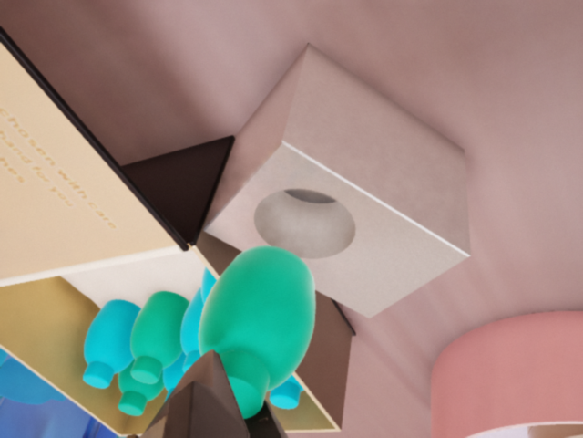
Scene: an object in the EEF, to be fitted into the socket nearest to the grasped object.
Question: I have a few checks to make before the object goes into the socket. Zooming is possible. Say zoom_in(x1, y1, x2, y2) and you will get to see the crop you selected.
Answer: zoom_in(140, 78, 500, 438)
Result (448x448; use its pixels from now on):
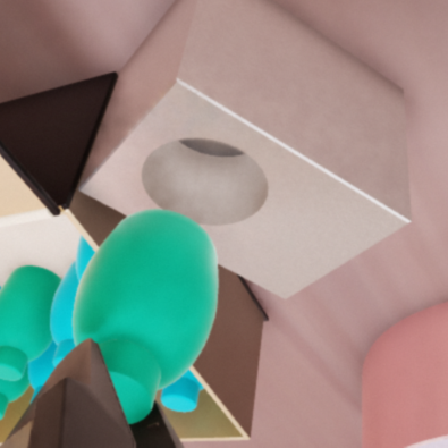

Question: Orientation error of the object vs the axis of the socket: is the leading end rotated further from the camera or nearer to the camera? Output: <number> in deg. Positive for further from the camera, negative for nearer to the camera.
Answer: 15.3

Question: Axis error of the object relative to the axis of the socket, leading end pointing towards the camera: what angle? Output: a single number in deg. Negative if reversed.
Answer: -15.3

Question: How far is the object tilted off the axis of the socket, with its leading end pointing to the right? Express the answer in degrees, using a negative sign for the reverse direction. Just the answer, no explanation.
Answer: 3.5

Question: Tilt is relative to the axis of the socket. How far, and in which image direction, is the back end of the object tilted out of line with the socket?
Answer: 3.5° to the left

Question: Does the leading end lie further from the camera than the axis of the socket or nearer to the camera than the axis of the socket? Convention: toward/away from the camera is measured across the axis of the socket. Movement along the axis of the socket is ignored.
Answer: nearer

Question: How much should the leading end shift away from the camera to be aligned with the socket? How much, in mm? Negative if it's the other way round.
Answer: 2.7

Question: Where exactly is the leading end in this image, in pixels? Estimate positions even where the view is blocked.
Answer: (164, 251)

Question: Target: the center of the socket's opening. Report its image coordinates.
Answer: (204, 184)

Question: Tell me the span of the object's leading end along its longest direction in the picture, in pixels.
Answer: 109 px

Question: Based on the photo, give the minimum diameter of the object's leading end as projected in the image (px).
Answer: 85 px

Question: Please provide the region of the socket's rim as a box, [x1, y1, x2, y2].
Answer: [141, 138, 268, 225]

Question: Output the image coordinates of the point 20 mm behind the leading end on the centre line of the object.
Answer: (142, 314)

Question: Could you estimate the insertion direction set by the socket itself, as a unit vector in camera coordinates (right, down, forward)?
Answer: [0.16, -0.73, 0.67]

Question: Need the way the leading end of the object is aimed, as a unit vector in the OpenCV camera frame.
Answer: [0.18, -0.51, 0.84]

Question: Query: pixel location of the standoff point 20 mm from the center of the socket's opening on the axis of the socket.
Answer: (190, 251)

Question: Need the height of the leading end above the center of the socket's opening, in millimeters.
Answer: 23.4 mm

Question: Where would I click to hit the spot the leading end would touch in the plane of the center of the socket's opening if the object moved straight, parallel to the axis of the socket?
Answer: (182, 172)

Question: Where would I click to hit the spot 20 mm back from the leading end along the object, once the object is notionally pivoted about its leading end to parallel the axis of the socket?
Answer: (145, 332)
